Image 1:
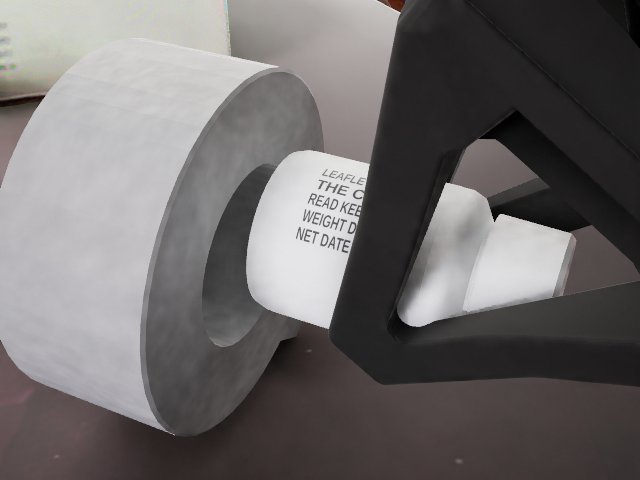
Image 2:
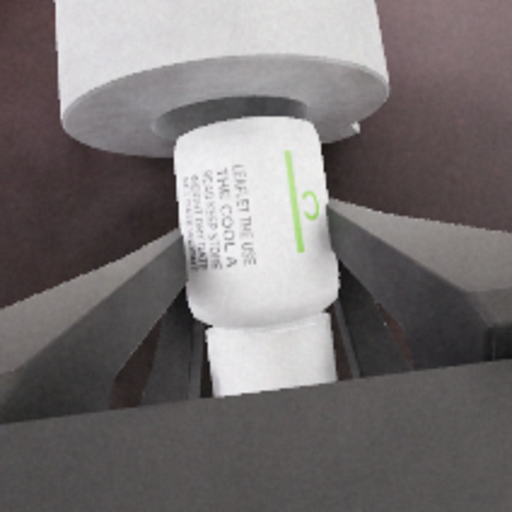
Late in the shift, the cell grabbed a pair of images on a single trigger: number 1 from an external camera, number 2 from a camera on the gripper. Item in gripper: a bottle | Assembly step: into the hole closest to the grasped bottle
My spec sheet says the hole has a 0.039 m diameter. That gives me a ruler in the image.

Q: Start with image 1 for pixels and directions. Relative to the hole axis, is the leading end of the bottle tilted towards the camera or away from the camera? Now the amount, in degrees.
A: 0 degrees
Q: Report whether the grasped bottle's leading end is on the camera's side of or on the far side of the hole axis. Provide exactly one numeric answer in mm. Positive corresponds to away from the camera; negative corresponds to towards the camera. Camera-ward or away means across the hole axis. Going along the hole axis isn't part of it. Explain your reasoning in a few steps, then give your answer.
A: Image 1: leading end at (279, 227), hole at (250, 255)
Image 2: leading end at (245, 134), hole at (232, 122)
Let g be the gap along the axis, d the offset away from image 1's camera, and s the offset downward in image 1
s ≈ -7.2 mm
In image 1 it looks 3.9 mm out along the axis: 0.92 g + 0.39 d + 0.01 s = 3.9
In image 2 it looks 2.8 mm across the axis (right is positive): 0.81 d - 0.59 s = 2.8
Solving: g = 5.1 mm, d = -1.8 mm
=> -1.8
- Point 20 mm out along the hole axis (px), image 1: (340, 282)
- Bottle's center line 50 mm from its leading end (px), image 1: (525, 295)
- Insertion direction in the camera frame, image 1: [-0.91, -0.26, 0.31]
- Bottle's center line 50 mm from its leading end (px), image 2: (272, 361)
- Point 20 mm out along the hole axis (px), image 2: (241, 202)
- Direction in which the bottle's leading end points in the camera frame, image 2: [-0.13, -0.98, 0.17]
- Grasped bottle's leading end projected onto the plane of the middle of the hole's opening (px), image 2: (243, 113)
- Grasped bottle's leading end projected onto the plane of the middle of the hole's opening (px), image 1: (257, 220)
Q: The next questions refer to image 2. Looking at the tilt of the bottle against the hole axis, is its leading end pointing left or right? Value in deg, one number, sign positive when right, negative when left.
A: 0
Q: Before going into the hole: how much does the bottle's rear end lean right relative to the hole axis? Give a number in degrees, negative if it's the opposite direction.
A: 0
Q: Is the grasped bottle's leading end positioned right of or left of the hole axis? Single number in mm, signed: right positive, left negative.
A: 2.9
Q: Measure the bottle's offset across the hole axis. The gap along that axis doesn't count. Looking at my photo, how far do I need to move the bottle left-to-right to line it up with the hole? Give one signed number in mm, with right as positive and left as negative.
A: -2.9 mm
